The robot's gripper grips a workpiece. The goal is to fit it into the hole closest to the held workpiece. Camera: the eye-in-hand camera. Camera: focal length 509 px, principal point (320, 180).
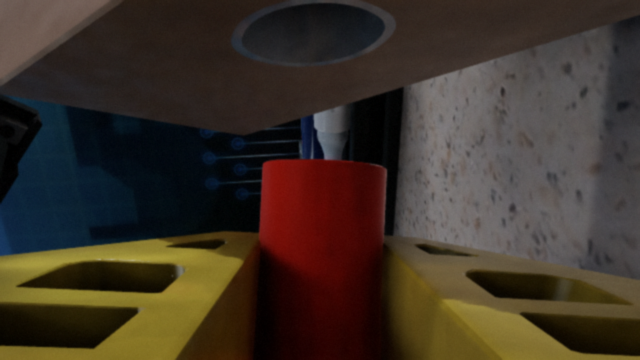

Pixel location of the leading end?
(324, 166)
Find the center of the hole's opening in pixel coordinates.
(313, 37)
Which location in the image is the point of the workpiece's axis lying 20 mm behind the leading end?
(317, 327)
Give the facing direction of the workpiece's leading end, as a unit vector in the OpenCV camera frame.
[0.05, -1.00, 0.07]
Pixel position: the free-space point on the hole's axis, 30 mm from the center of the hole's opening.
(332, 271)
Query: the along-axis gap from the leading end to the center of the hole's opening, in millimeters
16.9 mm
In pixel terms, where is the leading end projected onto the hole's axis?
(323, 165)
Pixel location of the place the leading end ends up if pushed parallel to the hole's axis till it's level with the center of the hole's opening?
(314, 38)
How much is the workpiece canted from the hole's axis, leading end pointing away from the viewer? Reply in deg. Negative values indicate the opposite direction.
-4
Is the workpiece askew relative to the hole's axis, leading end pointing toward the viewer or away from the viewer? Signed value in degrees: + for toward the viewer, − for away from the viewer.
4
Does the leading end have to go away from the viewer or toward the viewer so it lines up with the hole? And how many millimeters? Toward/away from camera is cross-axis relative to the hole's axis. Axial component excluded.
toward, 0.6 mm
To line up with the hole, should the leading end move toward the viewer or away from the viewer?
toward
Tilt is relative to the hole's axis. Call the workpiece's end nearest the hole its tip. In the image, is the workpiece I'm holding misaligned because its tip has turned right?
Yes
